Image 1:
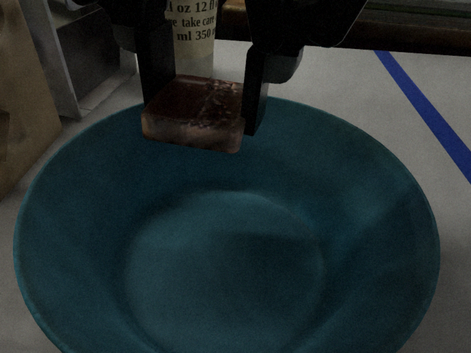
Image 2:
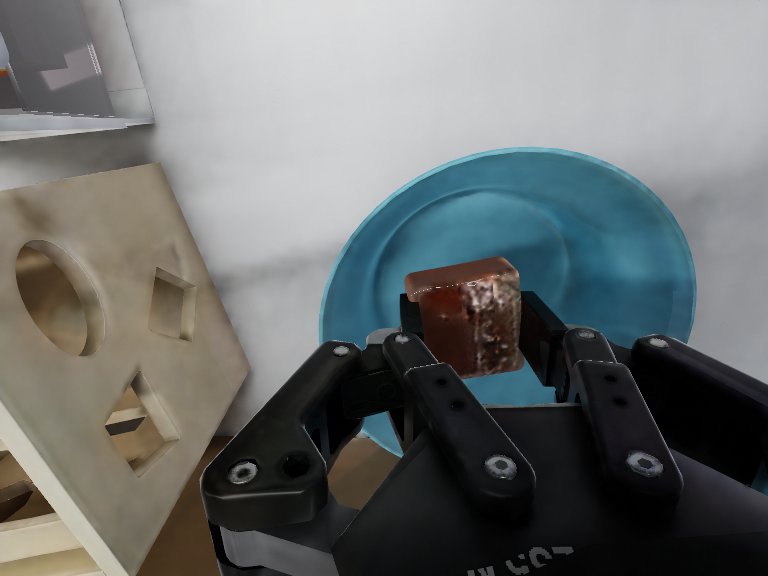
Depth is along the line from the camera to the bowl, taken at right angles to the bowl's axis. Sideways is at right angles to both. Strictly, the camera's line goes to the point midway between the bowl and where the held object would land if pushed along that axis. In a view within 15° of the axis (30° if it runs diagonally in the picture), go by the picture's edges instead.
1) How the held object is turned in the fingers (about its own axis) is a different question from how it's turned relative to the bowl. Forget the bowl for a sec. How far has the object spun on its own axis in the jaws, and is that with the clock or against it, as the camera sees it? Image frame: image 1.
9 degrees against the clock

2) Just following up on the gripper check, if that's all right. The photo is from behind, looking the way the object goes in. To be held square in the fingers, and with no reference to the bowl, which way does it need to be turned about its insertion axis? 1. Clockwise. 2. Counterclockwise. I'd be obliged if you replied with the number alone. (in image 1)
1

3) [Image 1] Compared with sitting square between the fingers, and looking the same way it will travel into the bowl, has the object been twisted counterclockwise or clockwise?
counterclockwise

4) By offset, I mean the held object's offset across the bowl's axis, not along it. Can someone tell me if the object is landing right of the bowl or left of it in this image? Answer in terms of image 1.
It's landing left of it.

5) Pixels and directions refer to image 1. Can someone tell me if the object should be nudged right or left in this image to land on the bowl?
It should be nudged right.

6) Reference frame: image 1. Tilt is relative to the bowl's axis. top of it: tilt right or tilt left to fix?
left

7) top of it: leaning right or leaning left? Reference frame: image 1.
right

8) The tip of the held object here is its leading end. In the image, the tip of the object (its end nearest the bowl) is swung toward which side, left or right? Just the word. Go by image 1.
left

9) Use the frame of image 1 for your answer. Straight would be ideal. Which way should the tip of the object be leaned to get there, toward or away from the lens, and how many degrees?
Away from the lens, 4°

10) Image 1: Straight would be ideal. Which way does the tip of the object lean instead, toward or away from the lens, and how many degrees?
Toward the lens, 4°

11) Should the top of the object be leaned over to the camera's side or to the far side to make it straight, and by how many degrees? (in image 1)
To the camera's side, 4 degrees.

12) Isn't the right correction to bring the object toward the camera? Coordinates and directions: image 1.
Yes

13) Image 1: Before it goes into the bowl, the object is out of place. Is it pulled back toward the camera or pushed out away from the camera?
Pushed out
